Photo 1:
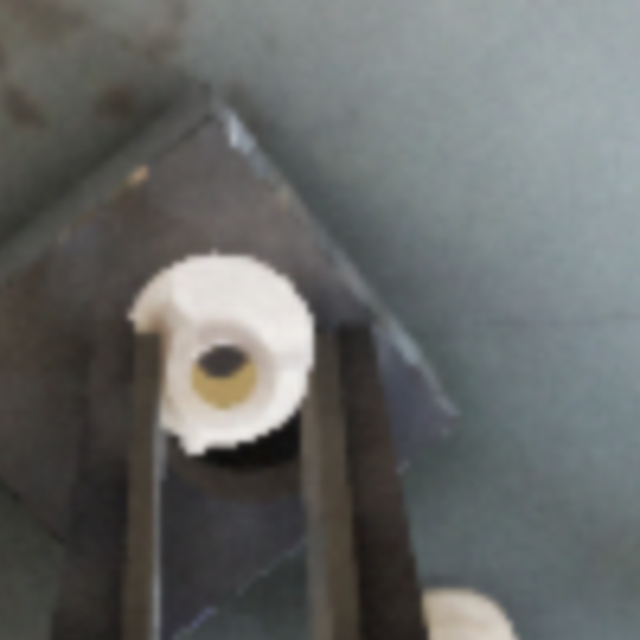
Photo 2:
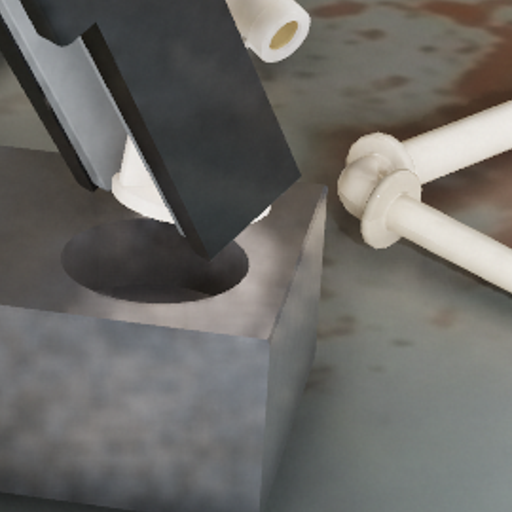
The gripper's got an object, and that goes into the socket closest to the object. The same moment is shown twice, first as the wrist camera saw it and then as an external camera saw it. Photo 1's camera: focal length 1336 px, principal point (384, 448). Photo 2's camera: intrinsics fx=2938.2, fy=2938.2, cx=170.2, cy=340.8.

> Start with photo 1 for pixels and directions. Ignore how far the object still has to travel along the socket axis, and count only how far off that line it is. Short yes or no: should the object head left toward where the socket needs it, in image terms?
No
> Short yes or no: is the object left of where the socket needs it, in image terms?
Yes
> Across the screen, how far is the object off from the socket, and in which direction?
3.0 mm to the left
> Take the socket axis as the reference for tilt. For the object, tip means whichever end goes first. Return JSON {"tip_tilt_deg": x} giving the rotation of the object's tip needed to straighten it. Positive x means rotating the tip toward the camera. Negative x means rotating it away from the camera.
{"tip_tilt_deg": 7}
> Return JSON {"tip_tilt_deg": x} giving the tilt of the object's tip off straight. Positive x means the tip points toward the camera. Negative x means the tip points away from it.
{"tip_tilt_deg": -7}
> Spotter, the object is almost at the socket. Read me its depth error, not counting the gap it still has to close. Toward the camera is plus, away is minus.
+10.7 mm
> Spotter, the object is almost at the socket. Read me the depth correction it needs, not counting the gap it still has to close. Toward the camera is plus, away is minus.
-10.7 mm
